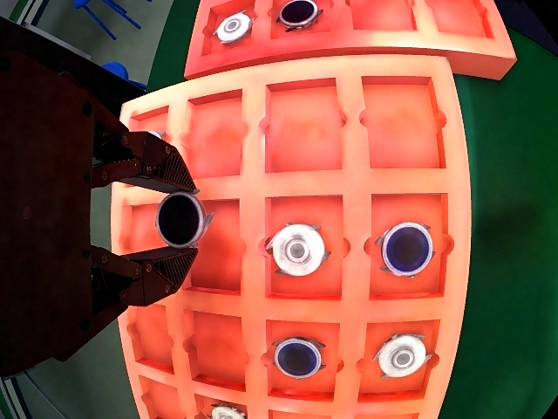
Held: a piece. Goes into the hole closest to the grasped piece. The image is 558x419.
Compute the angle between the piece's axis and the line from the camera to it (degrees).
30
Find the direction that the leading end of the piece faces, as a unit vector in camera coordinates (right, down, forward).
[0.16, 0.05, 0.99]
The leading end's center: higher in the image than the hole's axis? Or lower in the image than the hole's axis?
higher
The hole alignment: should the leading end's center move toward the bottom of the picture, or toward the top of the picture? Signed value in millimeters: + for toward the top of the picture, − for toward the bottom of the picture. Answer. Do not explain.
-23.7
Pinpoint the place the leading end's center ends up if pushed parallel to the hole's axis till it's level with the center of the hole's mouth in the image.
(204, 219)
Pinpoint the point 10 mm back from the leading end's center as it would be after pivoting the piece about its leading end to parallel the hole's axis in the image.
(176, 220)
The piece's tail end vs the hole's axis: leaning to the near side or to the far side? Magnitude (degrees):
6° to the near side
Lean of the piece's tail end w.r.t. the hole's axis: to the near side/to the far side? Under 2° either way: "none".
near side
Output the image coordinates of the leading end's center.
(184, 220)
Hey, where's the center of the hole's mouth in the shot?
(208, 247)
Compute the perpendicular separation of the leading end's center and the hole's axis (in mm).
23.7
